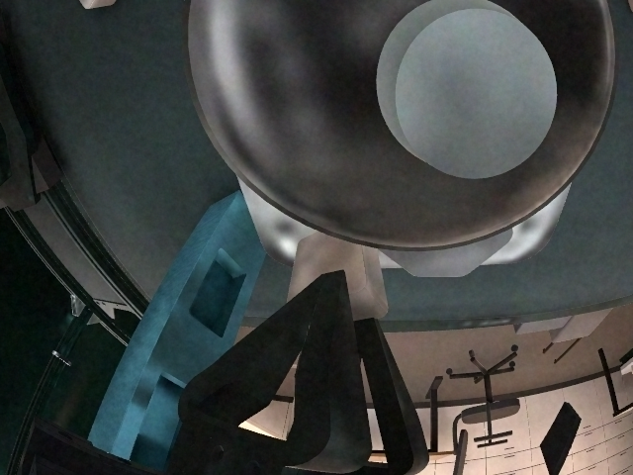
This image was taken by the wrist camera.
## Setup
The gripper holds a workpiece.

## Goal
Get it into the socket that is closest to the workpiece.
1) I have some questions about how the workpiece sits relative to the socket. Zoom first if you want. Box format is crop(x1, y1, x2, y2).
crop(130, 180, 400, 450)
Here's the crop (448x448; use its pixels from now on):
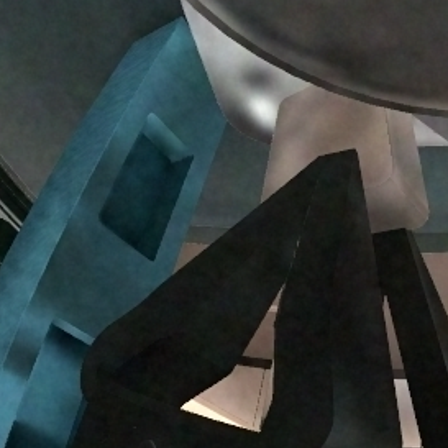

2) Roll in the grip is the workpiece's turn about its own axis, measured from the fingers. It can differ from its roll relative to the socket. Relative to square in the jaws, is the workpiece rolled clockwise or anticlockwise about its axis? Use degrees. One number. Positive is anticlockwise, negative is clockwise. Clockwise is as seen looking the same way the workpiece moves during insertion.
1

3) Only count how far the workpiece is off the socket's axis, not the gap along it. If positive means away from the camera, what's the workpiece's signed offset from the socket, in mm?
+12 mm

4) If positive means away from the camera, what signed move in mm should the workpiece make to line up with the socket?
-12 mm

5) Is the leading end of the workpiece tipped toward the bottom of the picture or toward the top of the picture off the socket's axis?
down

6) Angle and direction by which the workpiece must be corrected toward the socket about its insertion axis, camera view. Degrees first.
2° clockwise
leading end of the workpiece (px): [290, 171]
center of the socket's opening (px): [150, 183]
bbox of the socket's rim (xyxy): [96, 110, 194, 263]
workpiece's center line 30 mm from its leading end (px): [383, 139]
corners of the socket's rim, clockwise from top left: [151, 110], [194, 155], [153, 263], [96, 219]
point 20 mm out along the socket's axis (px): [194, 172]
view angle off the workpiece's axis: 59 degrees
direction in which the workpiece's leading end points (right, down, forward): [-0.83, 0.34, 0.43]
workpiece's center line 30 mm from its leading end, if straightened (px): [386, 146]
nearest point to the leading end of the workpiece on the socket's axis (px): [260, 154]
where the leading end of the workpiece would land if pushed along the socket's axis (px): [181, 197]
